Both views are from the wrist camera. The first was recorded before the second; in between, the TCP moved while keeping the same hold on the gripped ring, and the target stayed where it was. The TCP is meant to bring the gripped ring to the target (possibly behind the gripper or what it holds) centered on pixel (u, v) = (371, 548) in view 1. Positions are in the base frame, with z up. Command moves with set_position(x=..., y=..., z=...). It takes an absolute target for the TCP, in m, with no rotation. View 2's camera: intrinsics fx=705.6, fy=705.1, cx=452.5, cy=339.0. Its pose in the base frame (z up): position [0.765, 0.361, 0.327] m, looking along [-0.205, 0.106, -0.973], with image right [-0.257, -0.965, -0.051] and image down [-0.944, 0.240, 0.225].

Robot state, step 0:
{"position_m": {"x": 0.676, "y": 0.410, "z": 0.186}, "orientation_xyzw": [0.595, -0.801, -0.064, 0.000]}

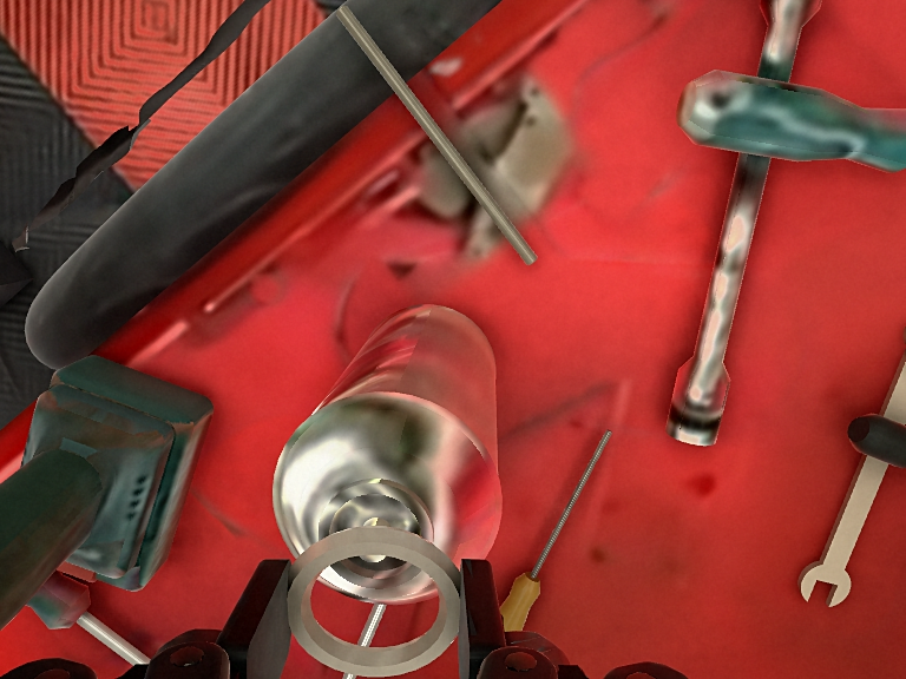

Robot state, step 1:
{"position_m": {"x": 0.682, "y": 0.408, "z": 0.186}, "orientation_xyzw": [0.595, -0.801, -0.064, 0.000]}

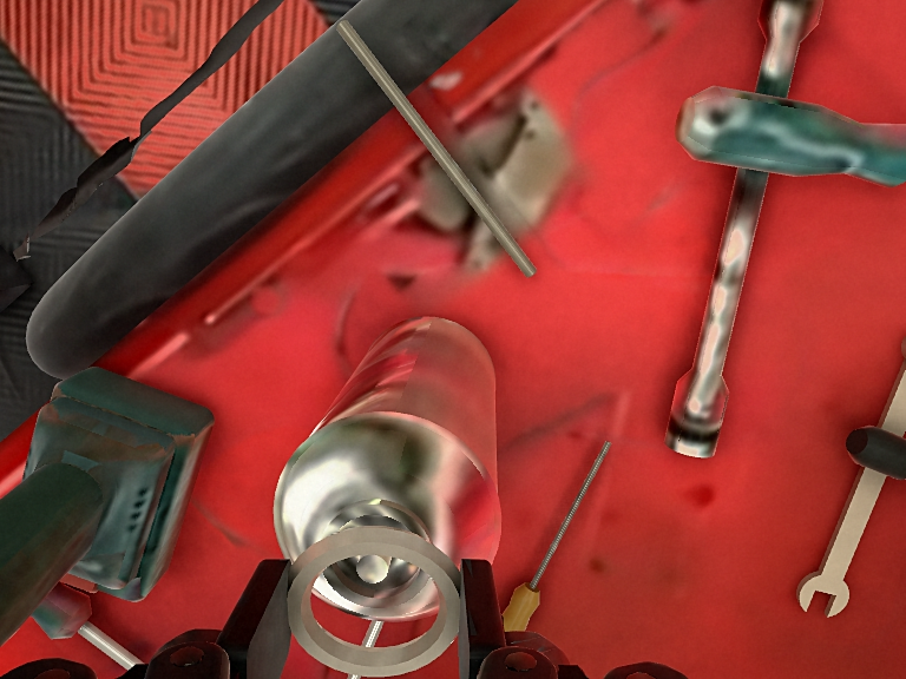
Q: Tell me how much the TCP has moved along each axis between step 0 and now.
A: {"x": 0.006, "y": -0.002, "z": 0.000}

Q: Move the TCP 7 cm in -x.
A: set_position(x=0.612, y=0.408, z=0.186)
